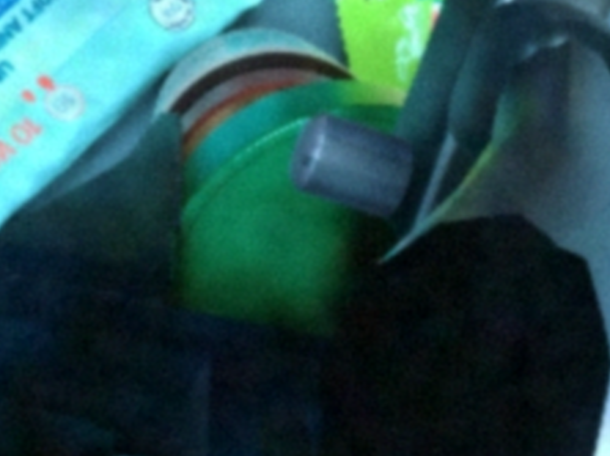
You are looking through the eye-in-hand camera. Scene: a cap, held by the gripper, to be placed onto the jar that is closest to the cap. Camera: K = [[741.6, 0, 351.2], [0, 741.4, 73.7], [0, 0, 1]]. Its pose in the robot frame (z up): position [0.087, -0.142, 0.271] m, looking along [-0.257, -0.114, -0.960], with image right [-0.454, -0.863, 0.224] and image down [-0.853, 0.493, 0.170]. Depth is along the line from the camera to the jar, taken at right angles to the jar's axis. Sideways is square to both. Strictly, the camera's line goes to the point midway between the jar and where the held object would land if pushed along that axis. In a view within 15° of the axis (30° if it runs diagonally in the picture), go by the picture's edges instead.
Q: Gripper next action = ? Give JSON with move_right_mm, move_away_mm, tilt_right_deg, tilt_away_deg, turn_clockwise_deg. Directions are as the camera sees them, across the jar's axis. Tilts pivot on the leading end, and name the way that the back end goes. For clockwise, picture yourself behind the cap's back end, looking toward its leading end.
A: {"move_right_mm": -4.4, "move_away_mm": 0.6, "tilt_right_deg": 0, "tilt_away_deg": 1, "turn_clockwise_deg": 0}

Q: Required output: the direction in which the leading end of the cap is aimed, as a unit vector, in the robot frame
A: [-0.01, 0.01, -1.00]

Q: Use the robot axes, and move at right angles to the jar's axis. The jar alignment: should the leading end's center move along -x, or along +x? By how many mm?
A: 0.2 mm -x

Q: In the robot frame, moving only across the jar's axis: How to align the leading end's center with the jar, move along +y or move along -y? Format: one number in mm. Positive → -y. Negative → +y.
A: -4.4

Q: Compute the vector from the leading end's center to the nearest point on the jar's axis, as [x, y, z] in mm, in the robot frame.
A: [-0.2, 4.4, 0.0]

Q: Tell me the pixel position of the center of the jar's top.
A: (289, 206)

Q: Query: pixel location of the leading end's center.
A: (336, 257)

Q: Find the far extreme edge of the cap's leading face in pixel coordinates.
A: (401, 400)

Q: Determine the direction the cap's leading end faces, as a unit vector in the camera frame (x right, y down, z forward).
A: [-0.23, -0.16, 0.96]

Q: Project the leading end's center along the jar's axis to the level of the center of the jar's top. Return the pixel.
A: (305, 195)

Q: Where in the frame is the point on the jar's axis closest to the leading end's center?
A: (316, 270)

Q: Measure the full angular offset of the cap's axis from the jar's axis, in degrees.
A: 1
